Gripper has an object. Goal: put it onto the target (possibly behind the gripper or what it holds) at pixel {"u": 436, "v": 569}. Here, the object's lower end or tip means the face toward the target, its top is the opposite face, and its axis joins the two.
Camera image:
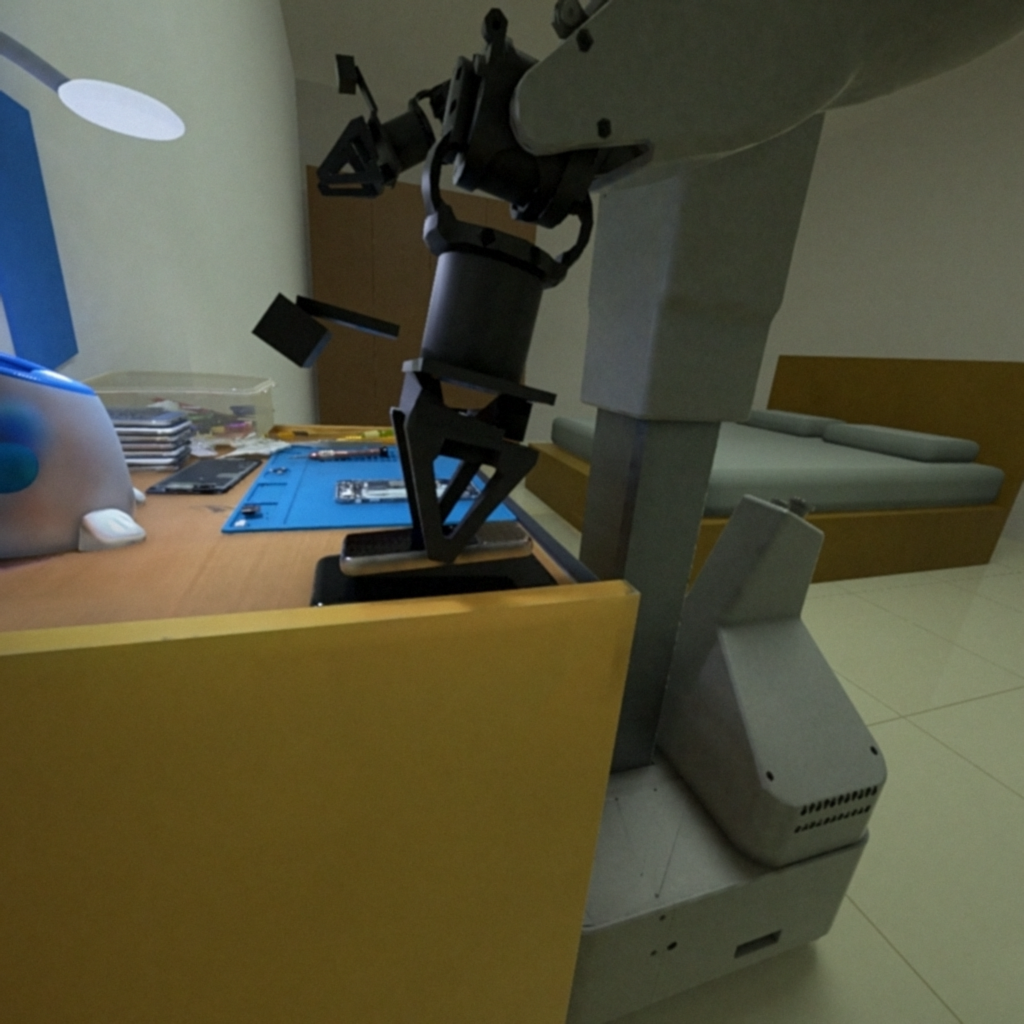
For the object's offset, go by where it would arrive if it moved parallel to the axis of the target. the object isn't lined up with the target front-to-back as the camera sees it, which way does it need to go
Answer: back, away from the camera
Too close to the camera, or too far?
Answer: Too close.
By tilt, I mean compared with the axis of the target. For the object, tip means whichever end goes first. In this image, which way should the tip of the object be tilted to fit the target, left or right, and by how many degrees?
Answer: Left, 4 degrees
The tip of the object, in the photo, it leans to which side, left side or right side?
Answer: right
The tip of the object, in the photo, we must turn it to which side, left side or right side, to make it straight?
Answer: left
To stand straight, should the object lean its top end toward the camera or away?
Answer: toward
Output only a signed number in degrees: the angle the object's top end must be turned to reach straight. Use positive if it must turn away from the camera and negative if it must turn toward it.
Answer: -2
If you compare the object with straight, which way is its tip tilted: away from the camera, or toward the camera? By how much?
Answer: Toward the camera, 2 degrees
